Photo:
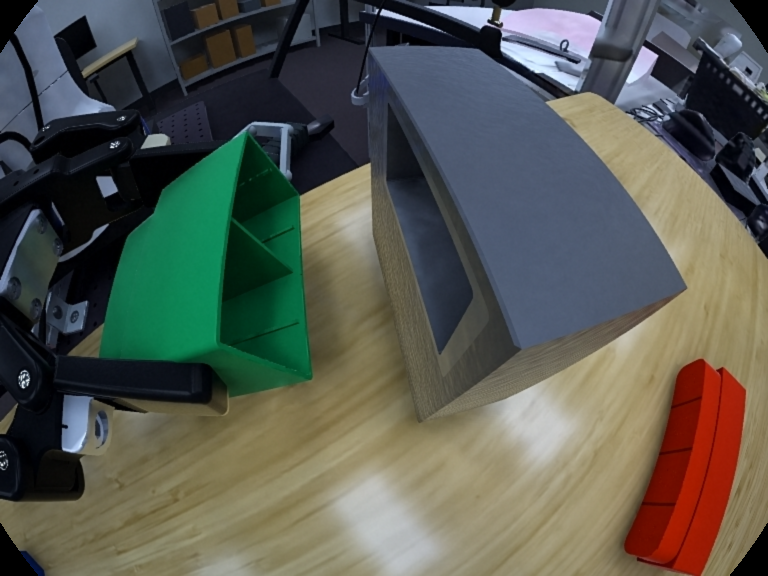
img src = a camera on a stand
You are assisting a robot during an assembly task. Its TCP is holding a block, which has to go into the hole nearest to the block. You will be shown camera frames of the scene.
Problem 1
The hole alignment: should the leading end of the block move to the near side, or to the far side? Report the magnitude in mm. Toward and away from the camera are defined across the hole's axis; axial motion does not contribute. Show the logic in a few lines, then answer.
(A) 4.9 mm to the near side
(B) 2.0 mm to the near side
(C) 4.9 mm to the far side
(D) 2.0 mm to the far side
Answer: Leading end at (270, 241), hole at (413, 216)
Gap along the axis ≈ 36.3 mm
Pushed straight in, it lands at (415, 217)
Its miss has a component of 1.9 px to the near side
Scale that way ≈ 0.95 px/mm
Offset = 1.9 / 0.95 = 2.0 mm
=> D
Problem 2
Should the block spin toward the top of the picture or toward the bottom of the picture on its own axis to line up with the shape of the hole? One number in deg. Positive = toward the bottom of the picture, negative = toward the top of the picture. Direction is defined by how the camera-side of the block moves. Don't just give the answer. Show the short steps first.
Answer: Across its leading end, its midline runs from (229, 204) to (303, 270)
Matched to the hole, that would run from (229, 204) to (303, 270)
So it's rolled about 0°
=> 0
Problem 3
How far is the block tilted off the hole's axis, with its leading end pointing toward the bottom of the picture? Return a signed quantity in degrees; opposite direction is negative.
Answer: -12
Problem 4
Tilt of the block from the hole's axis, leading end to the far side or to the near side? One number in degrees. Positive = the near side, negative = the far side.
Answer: 16
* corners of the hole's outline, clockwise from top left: (387, 101), (474, 295), (439, 356), (386, 182)
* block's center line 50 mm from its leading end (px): (155, 301)
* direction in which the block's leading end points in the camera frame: [0.93, -0.32, -0.20]
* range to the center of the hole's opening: 8.0 cm
